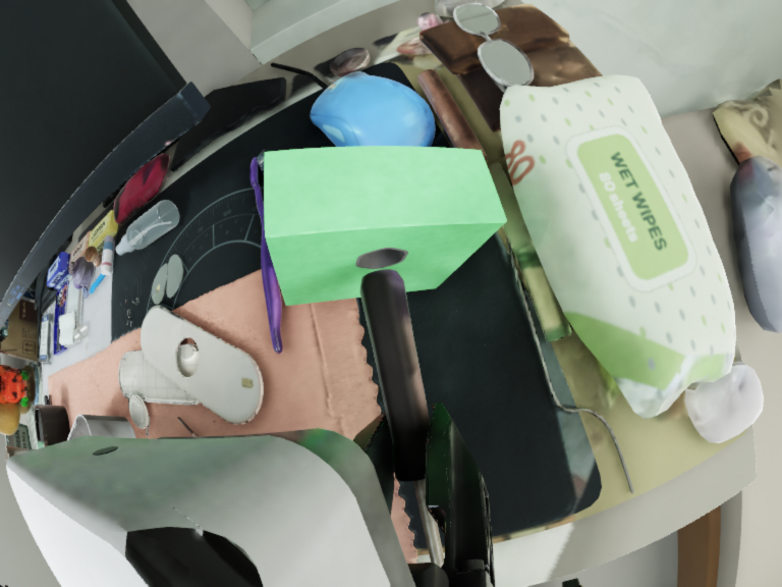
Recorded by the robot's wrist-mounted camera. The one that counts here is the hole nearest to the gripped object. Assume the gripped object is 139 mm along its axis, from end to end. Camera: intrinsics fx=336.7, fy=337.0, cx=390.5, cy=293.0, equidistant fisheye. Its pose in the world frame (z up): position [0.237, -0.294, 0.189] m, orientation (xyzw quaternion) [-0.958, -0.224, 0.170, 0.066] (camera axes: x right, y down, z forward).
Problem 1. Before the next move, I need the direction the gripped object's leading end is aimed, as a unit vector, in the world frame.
[-0.65, 0.76, -0.03]

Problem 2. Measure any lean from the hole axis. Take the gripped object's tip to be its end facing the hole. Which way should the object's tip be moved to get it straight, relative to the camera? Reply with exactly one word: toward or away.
toward

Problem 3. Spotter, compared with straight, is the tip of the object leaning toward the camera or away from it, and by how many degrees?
Away from the camera, 2°

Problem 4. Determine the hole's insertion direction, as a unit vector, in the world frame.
[-0.63, 0.78, 0.00]

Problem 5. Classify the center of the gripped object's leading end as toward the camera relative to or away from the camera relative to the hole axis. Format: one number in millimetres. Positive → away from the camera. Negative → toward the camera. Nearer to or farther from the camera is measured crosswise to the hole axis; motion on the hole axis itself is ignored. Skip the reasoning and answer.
-0.3

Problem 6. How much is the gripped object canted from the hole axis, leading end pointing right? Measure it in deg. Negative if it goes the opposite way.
-1

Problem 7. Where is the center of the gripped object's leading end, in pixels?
[379, 273]

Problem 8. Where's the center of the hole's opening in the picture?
[381, 259]

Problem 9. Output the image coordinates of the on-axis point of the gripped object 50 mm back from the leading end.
[402, 389]

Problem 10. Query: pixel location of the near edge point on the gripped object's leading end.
[377, 266]

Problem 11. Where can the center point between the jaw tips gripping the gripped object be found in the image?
[412, 411]

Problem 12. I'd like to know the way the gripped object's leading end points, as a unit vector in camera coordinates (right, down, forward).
[-0.19, -0.94, 0.29]

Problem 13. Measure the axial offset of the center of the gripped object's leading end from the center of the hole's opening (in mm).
6.6 mm

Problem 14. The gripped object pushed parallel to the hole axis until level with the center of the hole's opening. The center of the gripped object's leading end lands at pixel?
[376, 259]

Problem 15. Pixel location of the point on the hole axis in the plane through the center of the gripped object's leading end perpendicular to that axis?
[384, 273]
